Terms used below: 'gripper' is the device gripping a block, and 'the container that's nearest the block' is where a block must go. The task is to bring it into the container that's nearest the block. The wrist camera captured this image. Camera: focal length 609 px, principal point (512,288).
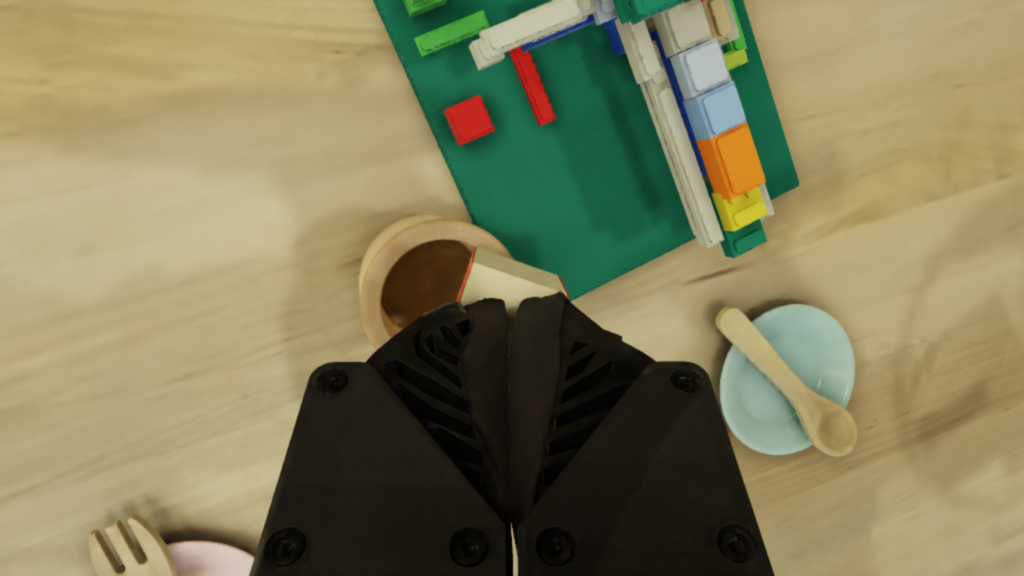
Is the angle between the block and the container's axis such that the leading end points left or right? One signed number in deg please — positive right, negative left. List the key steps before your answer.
Leading end at (503,300)
10 mm back along its center line: (503,308)
If it were straight, that would be at (510,306)
The difference has a component of 6.7 px left
At about 3.01 px/mm, that's 6.7 / 3.01 = 2.2 mm
Its rear end leans asin(2.2 / 10) = 13° that way, so its leading end points right
Answer: 13
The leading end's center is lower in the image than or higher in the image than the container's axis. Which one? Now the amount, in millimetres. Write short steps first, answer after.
Leading end at (503,300), container at (445,302)
Gap along the axis ≈ 13.1 mm
Pushed straight in, it lands at (494,295)
Its miss has a component of 5.3 px up in the image
Scale that way ≈ 2.77 px/mm
Offset = 5.3 / 2.77 = 1.9 mm
Answer: Higher, 1.9 mm
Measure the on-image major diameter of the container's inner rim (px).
126 px
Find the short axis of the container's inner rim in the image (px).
122 px
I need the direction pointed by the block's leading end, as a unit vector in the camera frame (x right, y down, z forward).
[-0.02, -0.21, 0.98]
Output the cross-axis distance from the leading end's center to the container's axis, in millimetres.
18.1 mm
